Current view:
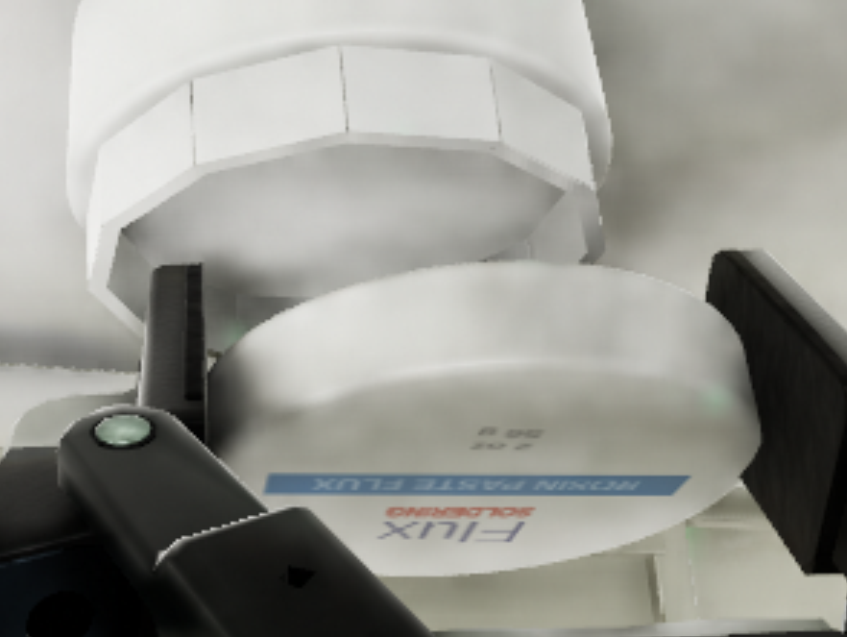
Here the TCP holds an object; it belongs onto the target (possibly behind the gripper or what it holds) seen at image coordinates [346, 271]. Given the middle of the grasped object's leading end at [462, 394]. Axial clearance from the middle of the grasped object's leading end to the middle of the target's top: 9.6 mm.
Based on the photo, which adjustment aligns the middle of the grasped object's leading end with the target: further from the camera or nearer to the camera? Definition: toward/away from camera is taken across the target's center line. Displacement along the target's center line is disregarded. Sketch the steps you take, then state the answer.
Leading end at [462, 394], target at [346, 271]
Gap along the axis ≈ 9.6 mm
Pushed straight on, it lands at [453, 321]
Its miss has a component of 61.6 px further from the camera
Scale that way ≈ 3.56 px/mm
Offset = 61.6 / 3.56 = 17.3 mm
=> Nearer

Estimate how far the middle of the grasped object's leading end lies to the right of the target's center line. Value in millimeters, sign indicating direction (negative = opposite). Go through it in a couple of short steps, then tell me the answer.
Leading end at [462, 394], target at [346, 271]
Gap along the axis ≈ 9.6 mm
Pushed straight on, it lands at [453, 321]
Its miss has a component of 100.9 px to the right
Scale that way ≈ 8.62 px/mm
Offset = 100.9 / 8.62 = 11.7 mm
=> +11.7

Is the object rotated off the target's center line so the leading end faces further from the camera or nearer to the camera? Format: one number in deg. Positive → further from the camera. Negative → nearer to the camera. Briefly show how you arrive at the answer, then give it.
Leading end at [462, 394]
10 mm back along its center line: [471, 471]
If it were straight, that would be at [472, 474]
The difference has a component of 2.1 px nearer to the camera
At about 2.5 px/mm, that's 2.1 / 2.5 = 0.8 mm
Its back end leans asin(0.8 / 10) = 5° that way, so its leading end points further from the camera
=> +5

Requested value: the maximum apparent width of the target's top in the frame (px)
517

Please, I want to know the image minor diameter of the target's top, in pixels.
229

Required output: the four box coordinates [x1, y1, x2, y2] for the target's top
[90, 133, 606, 367]
